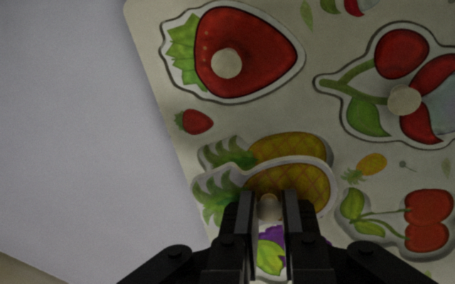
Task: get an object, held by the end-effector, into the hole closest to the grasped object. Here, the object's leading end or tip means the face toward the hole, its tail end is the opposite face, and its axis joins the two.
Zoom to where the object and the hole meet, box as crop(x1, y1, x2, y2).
crop(160, 50, 390, 280)
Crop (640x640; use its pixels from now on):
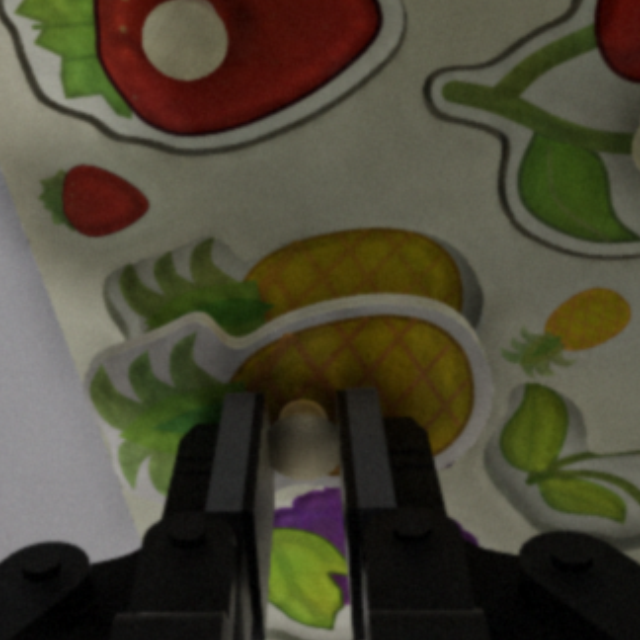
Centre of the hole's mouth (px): (292, 321)
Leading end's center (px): (288, 394)
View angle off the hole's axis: 39 deg
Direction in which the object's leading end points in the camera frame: [0.09, -0.46, 0.88]
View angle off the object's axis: 35 deg
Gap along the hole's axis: 20.4 mm
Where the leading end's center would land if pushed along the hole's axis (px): (296, 321)
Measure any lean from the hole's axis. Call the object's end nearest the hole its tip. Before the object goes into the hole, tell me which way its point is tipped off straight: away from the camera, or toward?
Away
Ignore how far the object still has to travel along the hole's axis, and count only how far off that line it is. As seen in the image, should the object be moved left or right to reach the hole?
Left
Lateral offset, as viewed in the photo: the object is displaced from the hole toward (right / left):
Right
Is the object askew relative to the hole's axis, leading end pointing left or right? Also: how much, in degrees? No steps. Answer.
Left, 4 deg
